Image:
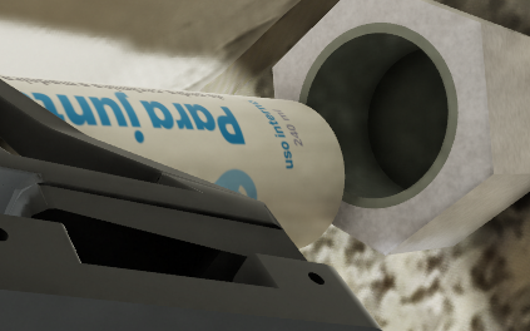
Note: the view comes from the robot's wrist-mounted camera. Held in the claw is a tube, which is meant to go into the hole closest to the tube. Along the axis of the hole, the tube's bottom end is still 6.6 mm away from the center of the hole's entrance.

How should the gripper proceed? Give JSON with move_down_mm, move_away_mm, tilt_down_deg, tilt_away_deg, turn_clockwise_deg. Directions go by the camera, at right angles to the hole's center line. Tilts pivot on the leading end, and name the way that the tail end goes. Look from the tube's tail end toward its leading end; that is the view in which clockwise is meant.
{"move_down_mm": -19.4, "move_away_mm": -28.3, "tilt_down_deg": 0, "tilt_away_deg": 0, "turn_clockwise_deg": 0}
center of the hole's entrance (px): [372, 115]
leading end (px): [280, 175]
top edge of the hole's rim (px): [376, 32]
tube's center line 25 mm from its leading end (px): [229, 176]
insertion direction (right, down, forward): [0.63, -0.01, 0.78]
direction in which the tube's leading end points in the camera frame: [0.63, -0.02, 0.78]
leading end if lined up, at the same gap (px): [360, 114]
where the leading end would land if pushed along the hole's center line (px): [293, 175]
